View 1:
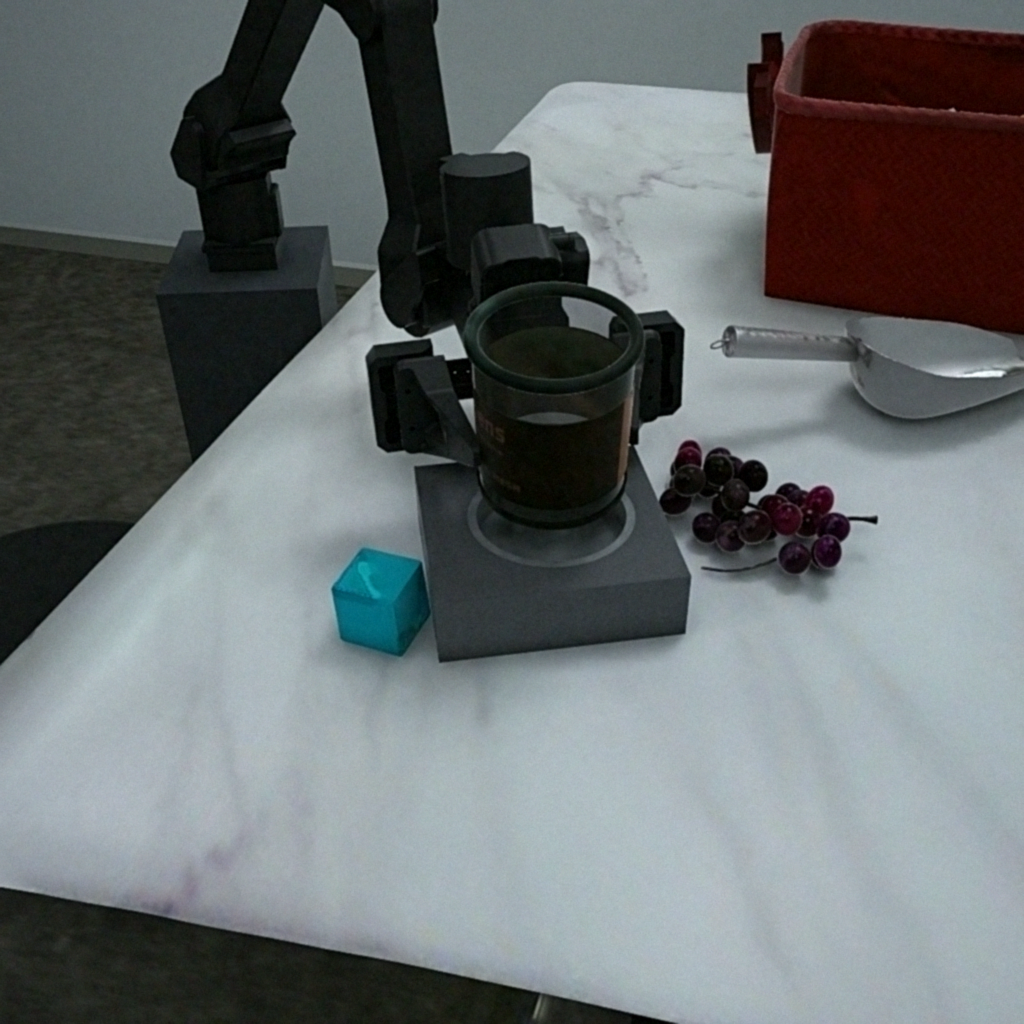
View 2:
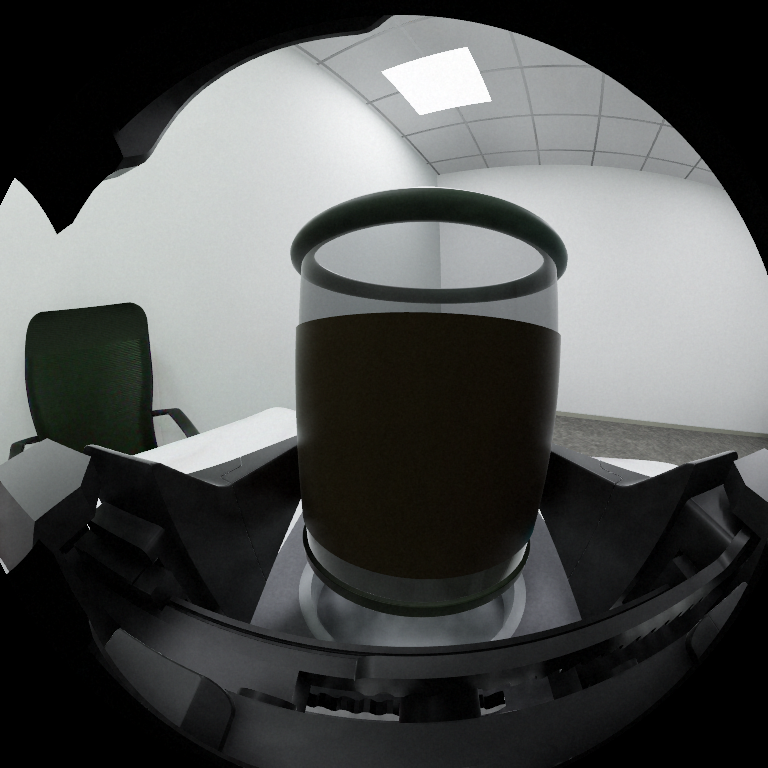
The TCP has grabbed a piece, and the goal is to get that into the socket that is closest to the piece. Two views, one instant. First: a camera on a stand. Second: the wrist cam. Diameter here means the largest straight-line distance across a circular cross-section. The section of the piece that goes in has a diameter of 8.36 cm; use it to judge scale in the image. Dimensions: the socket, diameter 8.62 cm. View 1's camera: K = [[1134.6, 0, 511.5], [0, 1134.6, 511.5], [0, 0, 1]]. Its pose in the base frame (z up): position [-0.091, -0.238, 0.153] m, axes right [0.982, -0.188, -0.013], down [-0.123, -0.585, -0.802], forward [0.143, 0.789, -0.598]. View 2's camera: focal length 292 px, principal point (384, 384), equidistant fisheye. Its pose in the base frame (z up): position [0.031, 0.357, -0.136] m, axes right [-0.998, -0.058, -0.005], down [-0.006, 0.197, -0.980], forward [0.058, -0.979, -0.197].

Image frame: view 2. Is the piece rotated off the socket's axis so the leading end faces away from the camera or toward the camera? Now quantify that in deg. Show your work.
If it were straight, the piece would be seen about 49° from end-on
It's seen about 56° from end-on
Its back end leans 56 - 49 = 7° away from the camera, so its leading end points toward the camera
Final answer: toward, 7 degrees
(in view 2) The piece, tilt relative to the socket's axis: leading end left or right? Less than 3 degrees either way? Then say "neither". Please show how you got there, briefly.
Leading end at (416, 536)
50 mm back along its center line: (425, 406)
If it were straight, that would be at (423, 411)
The difference has a component of 2.6 px right
At about 3.12 px/mm, that's 2.6 / 3.12 = 0.8 mm
Its back end leans asin(0.8 / 50) = 1° that way, so its leading end points left
Final answer: neither
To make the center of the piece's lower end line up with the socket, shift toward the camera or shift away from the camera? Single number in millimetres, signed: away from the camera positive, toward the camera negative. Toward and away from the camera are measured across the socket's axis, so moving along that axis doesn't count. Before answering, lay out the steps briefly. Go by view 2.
View 2: leading end at (416, 536), socket at (413, 579)
View 1: leading end at (551, 477), socket at (551, 513)
Let g be the gap along the axis, d the offset away from view 2's camera, and s the offset to the right in view 2
s ≈ -0.1 mm
In view 2 it looks 16.8 mm out along the axis: 0.65 g + 0.76 d = 16.8
In view 1 it looks 20.1 mm out along the axis: 0.8 g - 0.59 d - 0.08 s = 20.1
Solving: g = 25.4 mm, d = 0.4 mm
Final answer: -0.4
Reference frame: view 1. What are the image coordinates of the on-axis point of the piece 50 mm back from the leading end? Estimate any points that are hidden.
(552, 408)
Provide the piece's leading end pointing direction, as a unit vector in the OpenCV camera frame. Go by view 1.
[0.02, 0.72, 0.70]
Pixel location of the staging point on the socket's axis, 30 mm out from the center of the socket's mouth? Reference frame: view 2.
(417, 528)
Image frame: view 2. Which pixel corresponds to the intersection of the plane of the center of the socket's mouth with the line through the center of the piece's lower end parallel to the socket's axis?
(413, 578)
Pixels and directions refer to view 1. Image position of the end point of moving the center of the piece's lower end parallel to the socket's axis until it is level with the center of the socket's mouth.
(551, 514)
